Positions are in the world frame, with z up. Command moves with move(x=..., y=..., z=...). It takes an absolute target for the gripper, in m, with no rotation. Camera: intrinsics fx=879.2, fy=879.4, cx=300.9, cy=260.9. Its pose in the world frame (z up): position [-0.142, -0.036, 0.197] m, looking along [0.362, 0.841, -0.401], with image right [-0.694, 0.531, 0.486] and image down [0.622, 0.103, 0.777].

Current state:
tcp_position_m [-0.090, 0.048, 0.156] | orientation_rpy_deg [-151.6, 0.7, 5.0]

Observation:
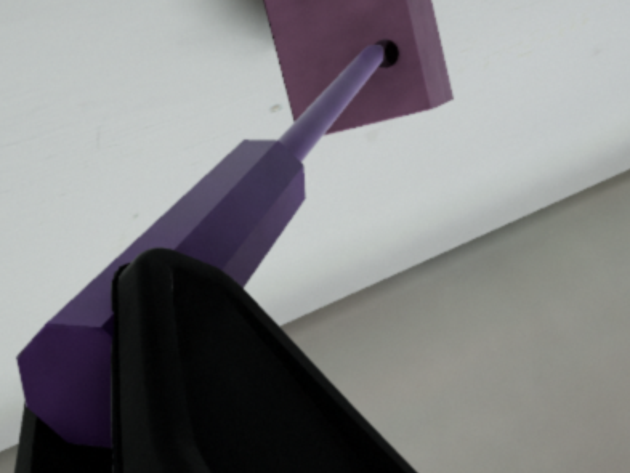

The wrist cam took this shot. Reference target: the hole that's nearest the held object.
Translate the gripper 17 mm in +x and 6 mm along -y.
move(x=-0.073, y=0.042, z=0.156)
